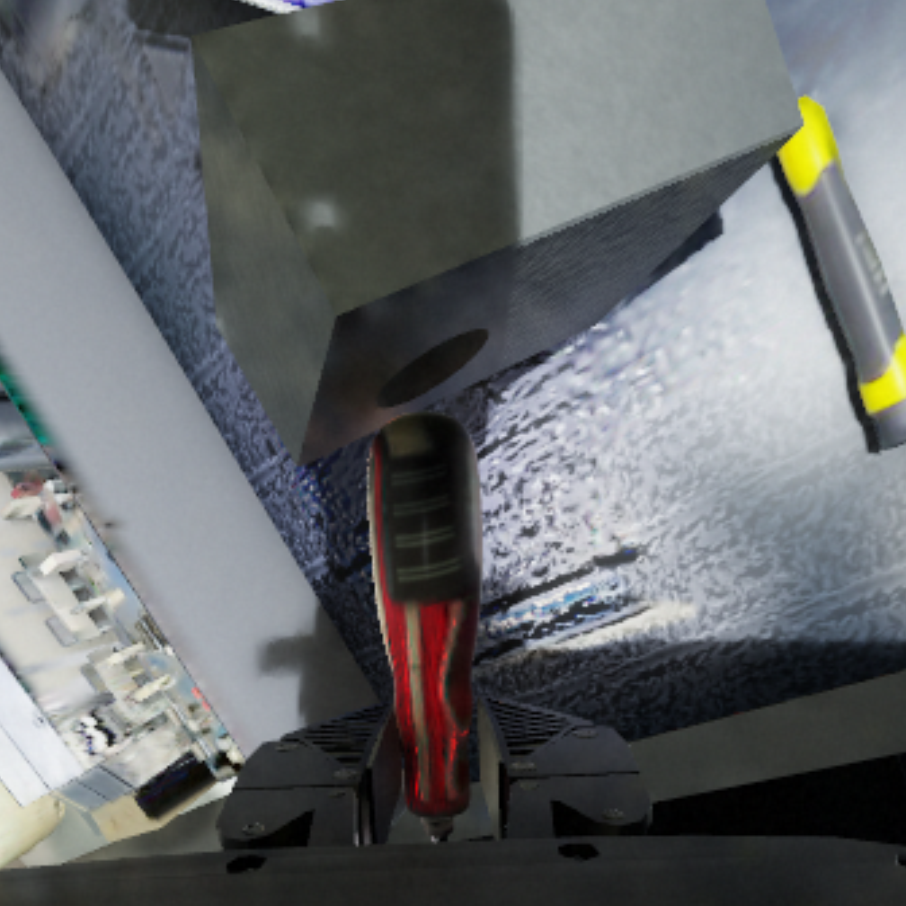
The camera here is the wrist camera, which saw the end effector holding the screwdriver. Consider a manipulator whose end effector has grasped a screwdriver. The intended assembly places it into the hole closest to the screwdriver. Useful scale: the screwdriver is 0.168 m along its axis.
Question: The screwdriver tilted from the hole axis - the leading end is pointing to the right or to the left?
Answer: Right
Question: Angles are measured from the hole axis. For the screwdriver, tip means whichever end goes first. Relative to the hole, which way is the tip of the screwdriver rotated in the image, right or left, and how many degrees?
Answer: Right, 26 degrees
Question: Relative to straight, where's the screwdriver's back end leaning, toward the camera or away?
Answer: It's leaning toward the camera.
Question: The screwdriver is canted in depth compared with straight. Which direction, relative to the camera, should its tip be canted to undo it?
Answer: Toward the camera
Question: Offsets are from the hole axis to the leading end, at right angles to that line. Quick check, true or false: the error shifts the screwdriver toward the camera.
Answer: False
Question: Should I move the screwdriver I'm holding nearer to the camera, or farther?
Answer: I should move it nearer.
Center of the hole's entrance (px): (431, 371)
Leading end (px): (421, 413)
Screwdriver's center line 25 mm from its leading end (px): (425, 508)
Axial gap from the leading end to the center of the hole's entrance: 6 mm
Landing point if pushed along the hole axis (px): (411, 393)
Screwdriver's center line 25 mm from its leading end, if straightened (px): (463, 497)
